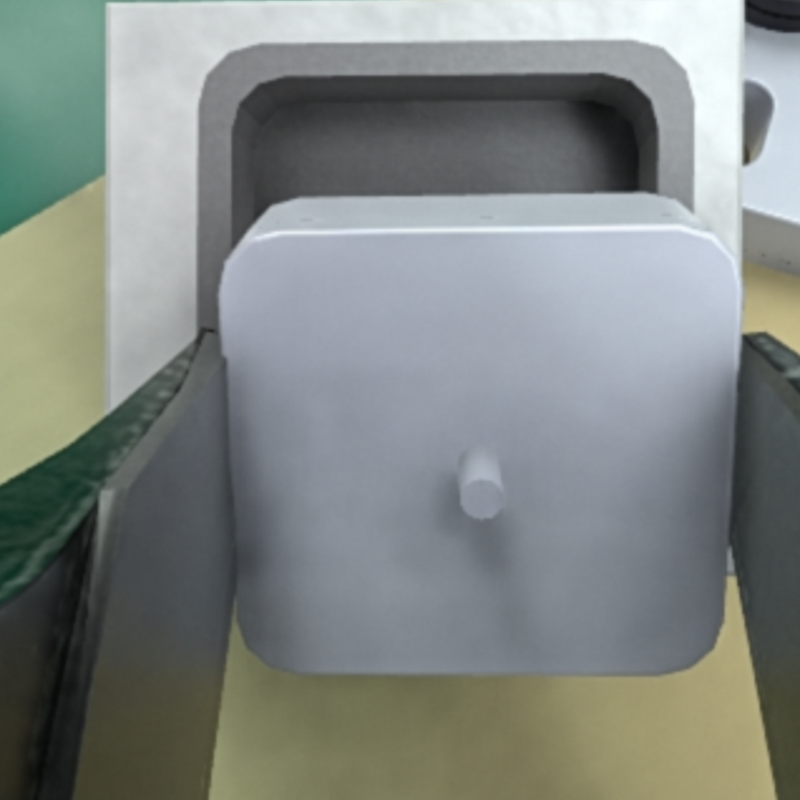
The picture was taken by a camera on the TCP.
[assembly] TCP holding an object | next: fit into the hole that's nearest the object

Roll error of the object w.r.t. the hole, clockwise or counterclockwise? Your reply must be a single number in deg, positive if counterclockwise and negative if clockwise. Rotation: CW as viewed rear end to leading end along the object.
0.7

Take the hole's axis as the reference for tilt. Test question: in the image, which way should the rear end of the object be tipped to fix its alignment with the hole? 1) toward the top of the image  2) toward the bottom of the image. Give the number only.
1

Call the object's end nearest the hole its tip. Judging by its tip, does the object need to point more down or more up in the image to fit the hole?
down

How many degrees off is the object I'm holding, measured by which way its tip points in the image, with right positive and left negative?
-1.6°

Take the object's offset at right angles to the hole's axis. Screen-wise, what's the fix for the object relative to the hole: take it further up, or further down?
Take it further up on the screen.

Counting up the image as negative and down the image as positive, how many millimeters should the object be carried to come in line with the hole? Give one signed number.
-16 mm
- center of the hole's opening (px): [441, 276]
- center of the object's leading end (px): [471, 403]
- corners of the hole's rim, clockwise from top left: [231, 76], [658, 72], [655, 480], [230, 474]
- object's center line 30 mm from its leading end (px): [481, 495]

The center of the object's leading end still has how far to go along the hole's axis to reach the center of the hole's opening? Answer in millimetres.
Can't tell exactly from nearly end-on: roughly 3 to 21 mm. A side view would settle it.
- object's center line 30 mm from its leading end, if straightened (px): [473, 417]
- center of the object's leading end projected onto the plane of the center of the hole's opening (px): [471, 400]
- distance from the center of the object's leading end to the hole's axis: 17 mm
